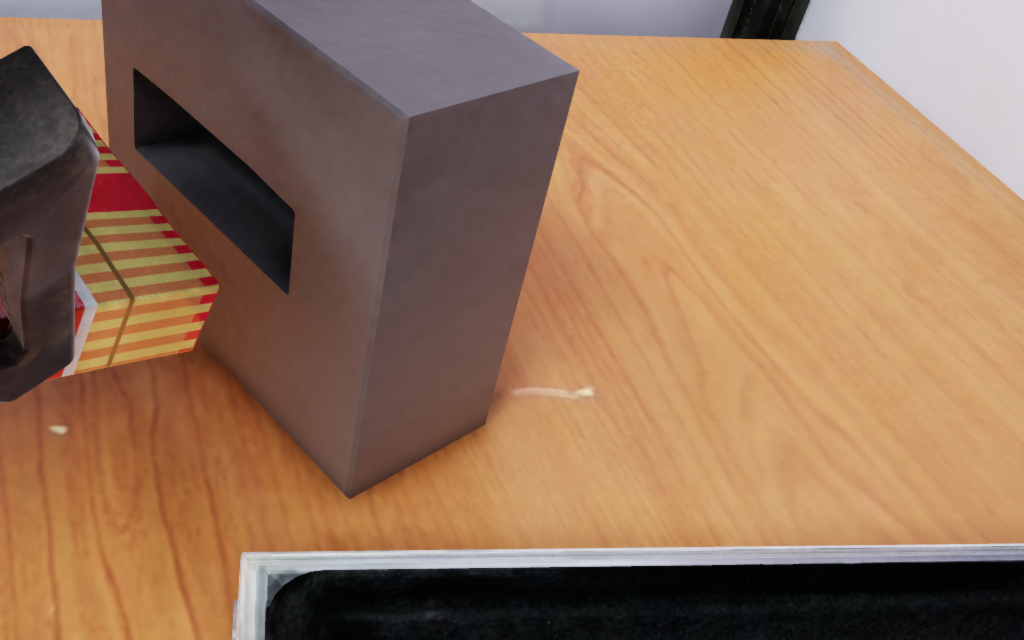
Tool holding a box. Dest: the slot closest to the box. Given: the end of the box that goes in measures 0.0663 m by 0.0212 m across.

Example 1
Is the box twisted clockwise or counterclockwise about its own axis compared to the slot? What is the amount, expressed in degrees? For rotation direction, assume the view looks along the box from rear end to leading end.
9° clockwise
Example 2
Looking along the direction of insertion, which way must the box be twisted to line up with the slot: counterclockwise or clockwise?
counterclockwise
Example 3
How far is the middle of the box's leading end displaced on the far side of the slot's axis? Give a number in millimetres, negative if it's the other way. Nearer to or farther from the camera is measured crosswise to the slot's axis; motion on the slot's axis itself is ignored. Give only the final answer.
7
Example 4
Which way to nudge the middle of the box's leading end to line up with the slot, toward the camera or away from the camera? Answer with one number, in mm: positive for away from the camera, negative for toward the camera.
-7
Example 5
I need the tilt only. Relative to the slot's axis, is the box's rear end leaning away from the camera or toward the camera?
toward
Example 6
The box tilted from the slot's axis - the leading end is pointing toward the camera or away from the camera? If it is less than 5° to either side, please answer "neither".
away
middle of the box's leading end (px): [134, 223]
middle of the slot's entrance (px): [207, 175]
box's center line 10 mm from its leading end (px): [95, 227]
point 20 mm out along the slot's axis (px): [129, 196]
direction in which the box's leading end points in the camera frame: [0.61, -0.15, 0.78]
